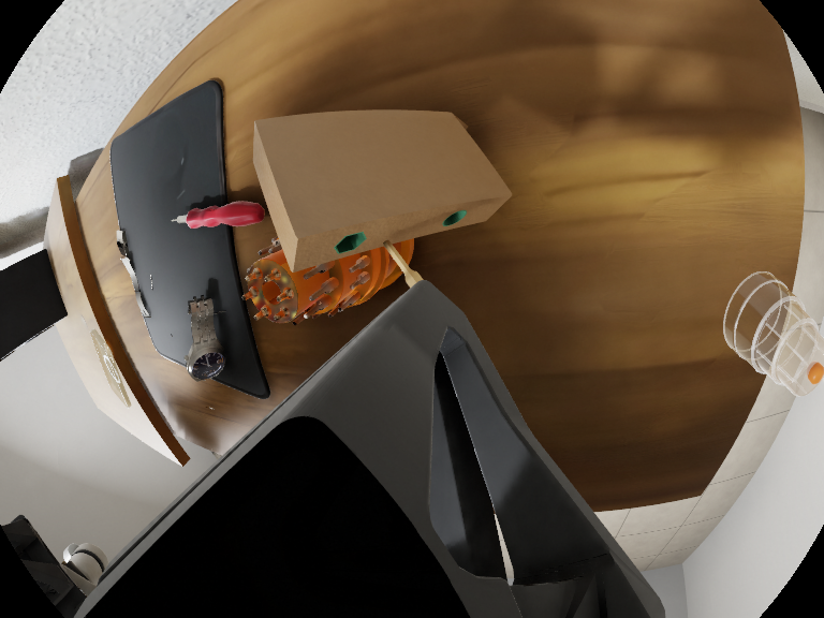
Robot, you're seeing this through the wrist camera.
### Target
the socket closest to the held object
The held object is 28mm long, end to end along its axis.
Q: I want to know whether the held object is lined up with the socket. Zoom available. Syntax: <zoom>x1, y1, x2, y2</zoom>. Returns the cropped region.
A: <zoom>320, 210, 450, 340</zoom>
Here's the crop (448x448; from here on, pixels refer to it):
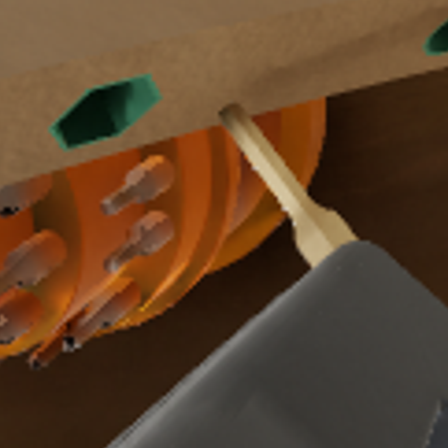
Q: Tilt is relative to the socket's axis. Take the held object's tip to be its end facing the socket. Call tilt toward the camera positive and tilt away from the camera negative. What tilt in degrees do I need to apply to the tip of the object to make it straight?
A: -9°
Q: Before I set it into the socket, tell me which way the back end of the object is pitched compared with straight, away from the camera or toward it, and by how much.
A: Away from the camera by 9°
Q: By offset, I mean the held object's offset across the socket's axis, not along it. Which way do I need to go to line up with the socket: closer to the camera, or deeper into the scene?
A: Closer to the camera.
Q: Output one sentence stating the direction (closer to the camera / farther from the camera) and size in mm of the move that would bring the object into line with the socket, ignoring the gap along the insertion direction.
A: Move it 6.7 mm closer to the camera.
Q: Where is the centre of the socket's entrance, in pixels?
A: (105, 113)
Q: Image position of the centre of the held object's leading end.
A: (224, 105)
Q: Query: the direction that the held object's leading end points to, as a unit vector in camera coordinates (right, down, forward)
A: [-0.59, -0.81, 0.00]
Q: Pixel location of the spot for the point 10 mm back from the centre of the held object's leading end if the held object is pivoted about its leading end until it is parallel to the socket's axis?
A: (287, 226)
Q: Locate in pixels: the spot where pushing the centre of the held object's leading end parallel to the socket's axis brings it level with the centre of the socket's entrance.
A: (221, 99)
